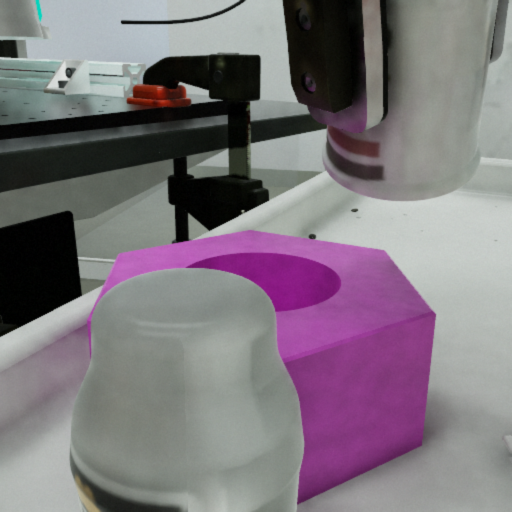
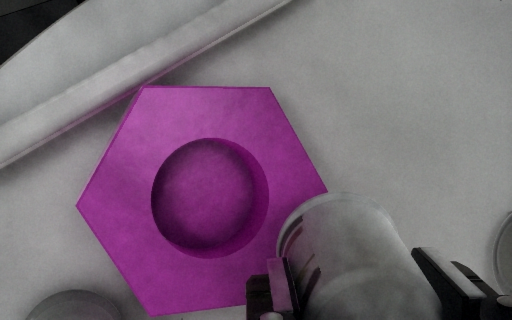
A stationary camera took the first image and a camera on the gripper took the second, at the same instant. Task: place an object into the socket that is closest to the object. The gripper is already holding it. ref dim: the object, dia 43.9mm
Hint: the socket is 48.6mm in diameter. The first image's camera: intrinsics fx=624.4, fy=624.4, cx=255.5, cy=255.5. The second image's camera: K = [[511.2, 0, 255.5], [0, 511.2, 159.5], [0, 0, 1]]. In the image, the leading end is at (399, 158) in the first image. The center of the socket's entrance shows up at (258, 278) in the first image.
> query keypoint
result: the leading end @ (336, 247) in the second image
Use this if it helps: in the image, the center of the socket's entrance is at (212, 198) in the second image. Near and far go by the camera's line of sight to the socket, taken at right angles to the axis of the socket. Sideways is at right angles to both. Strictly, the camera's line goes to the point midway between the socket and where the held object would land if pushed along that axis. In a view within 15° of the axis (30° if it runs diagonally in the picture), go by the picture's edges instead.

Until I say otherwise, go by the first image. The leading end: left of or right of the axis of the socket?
right
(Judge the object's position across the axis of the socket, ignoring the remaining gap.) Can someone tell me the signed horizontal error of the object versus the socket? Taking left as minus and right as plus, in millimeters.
+39.2 mm
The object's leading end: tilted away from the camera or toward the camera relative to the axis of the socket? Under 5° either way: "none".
away
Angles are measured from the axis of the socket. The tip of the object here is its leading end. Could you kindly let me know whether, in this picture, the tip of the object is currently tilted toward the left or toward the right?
The tip is tilted toward the right.
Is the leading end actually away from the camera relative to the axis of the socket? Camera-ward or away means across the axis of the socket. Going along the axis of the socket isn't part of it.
yes
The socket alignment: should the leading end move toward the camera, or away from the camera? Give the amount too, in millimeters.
11.1 mm toward
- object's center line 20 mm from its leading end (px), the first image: (404, 93)
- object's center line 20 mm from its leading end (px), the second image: (348, 275)
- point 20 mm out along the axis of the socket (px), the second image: (225, 203)
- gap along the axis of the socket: 34.8 mm
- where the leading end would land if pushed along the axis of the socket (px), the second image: (298, 232)
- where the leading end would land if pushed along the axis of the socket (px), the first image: (389, 272)
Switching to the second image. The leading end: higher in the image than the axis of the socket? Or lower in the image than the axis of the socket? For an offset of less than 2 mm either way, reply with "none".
none
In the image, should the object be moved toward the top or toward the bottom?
Top
